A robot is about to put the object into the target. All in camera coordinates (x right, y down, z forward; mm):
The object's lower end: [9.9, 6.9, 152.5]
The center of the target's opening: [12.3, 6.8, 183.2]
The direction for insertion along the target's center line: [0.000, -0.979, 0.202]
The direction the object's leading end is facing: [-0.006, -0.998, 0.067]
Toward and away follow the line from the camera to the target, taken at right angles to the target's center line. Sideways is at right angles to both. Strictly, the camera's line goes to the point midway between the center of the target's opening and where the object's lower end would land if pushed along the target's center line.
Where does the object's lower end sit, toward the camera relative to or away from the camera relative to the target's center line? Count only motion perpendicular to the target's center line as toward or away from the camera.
toward
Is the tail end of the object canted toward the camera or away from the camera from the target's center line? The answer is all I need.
away
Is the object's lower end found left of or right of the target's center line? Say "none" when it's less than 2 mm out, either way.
none
